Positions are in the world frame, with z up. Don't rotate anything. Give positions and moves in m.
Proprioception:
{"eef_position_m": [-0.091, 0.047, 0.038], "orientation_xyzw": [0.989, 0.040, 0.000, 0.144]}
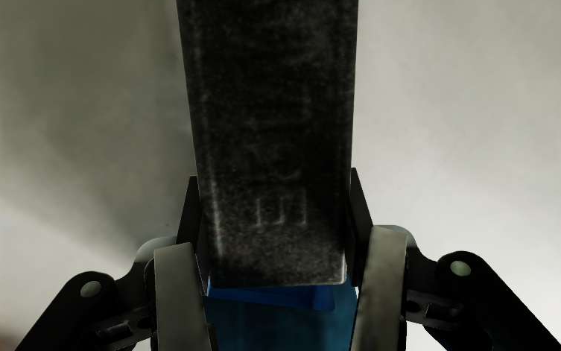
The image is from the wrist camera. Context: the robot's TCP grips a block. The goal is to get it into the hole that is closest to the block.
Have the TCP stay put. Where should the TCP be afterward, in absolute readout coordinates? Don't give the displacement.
[-0.091, 0.047, 0.038]

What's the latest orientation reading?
[0.989, 0.040, 0.000, 0.144]
